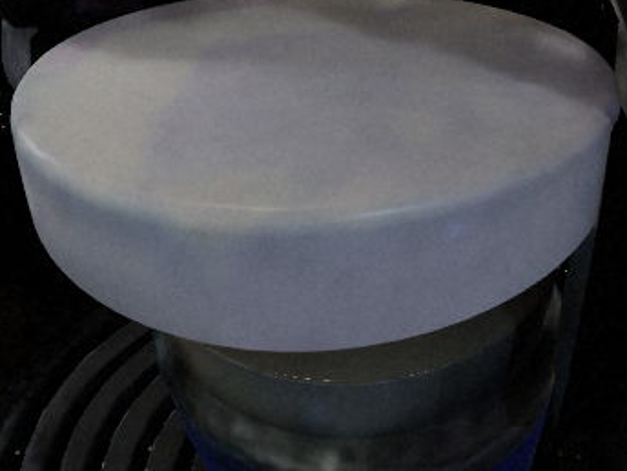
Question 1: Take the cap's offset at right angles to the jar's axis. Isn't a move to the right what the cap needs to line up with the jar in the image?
Yes
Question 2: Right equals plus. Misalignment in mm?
-3.8 mm
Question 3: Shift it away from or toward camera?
Away
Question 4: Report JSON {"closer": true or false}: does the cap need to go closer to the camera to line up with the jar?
{"closer": false}
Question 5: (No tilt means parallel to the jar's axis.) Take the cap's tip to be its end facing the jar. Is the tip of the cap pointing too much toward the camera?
Yes
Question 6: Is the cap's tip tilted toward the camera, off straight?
Yes.
